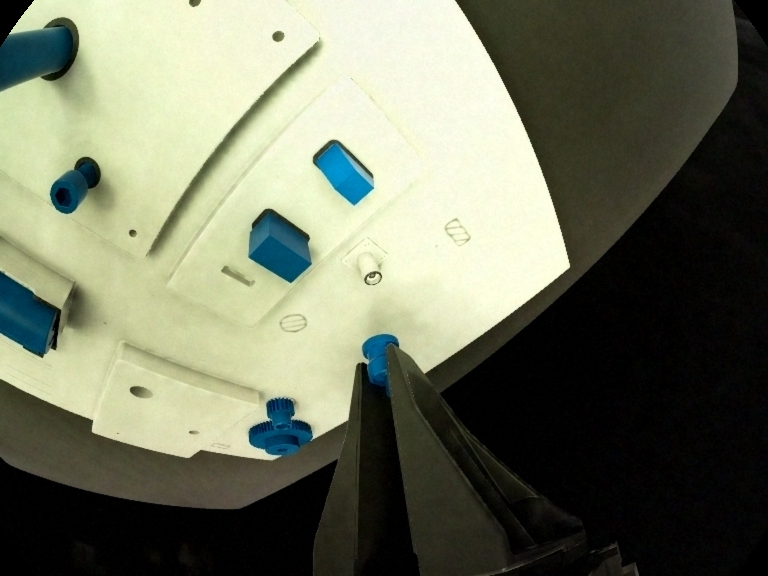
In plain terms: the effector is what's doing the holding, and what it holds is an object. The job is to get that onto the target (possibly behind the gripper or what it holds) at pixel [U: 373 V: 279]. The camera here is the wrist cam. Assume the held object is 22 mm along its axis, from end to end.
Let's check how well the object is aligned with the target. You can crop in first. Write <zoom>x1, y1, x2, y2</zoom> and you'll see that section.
<zoom>270, 250, 440, 420</zoom>
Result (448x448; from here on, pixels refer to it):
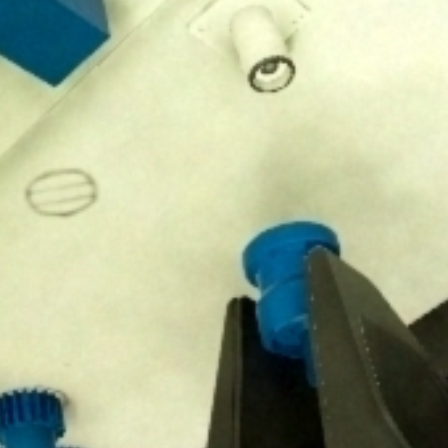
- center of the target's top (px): [272, 76]
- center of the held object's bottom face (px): [289, 248]
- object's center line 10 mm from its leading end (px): [303, 306]
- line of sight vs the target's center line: 45.6°
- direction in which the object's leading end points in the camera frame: [-0.21, -0.73, 0.65]
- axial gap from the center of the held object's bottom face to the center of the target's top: 32.6 mm
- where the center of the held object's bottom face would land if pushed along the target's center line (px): [235, 97]

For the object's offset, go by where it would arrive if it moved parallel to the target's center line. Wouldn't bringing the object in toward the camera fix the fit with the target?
Yes

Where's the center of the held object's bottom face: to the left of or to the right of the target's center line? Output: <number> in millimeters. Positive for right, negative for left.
-7.3

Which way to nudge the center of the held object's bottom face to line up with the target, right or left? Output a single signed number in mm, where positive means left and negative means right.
-7.3

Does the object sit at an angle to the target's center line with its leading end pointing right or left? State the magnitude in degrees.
right, 5.1°

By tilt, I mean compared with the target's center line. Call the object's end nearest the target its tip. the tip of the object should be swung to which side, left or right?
left
